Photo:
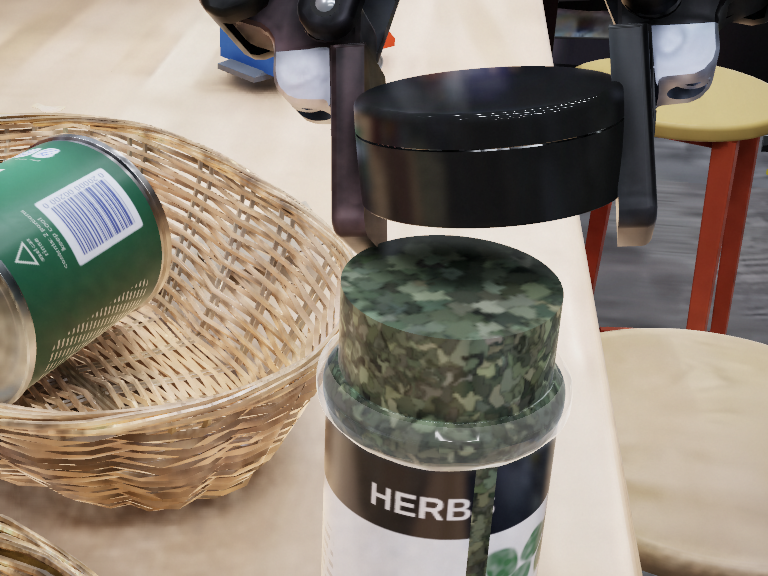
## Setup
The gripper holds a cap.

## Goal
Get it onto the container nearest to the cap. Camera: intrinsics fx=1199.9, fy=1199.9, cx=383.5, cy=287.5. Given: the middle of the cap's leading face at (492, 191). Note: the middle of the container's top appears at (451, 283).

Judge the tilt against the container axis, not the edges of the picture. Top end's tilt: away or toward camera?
away

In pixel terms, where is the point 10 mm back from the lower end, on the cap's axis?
(489, 139)

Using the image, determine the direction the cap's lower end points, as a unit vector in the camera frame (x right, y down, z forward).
[0.08, 0.94, 0.33]

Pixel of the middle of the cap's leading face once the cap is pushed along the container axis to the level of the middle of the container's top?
(486, 254)

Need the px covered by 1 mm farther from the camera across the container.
2.5

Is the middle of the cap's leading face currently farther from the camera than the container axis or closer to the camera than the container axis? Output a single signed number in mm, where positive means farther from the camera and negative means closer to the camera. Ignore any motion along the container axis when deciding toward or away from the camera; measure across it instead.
13.1

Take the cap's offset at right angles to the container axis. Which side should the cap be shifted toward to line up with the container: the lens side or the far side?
the lens side

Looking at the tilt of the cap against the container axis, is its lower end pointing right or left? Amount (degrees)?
8° right
